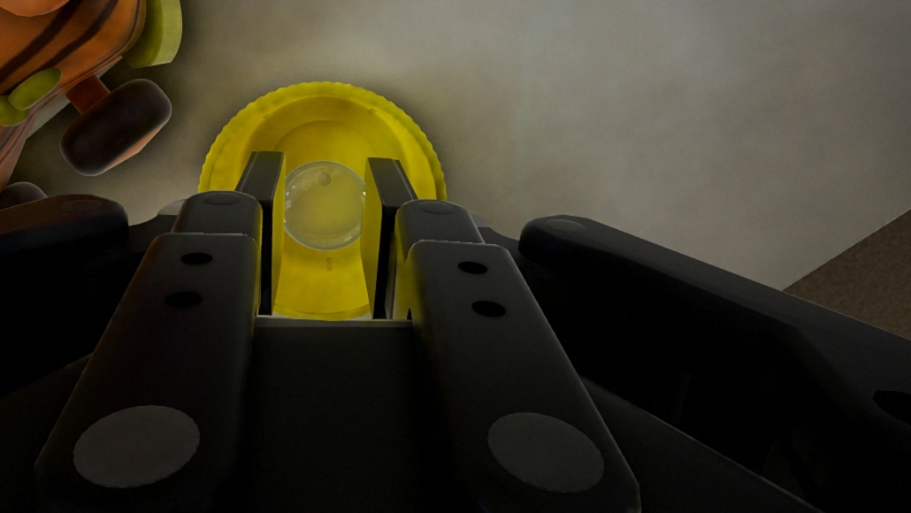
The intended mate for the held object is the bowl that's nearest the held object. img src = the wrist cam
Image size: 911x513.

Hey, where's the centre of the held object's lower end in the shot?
[324, 202]
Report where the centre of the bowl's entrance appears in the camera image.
[323, 209]
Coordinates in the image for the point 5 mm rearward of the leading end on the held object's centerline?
[324, 211]
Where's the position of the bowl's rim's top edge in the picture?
[321, 92]
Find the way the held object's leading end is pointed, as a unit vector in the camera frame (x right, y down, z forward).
[-0.05, -0.42, 0.91]
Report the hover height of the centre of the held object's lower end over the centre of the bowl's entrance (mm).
4 mm
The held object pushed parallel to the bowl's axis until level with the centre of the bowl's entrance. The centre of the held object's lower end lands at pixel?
[324, 197]
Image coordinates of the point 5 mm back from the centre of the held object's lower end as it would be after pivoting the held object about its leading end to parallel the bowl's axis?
[324, 207]
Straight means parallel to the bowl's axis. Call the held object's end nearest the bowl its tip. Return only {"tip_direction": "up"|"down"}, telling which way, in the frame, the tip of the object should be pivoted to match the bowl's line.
{"tip_direction": "down"}
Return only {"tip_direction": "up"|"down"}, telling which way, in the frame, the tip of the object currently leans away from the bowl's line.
{"tip_direction": "up"}
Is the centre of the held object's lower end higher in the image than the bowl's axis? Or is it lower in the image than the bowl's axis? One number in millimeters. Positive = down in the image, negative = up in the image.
-3
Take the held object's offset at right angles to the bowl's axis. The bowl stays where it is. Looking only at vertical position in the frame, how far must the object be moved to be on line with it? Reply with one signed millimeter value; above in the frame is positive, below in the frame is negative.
-3 mm
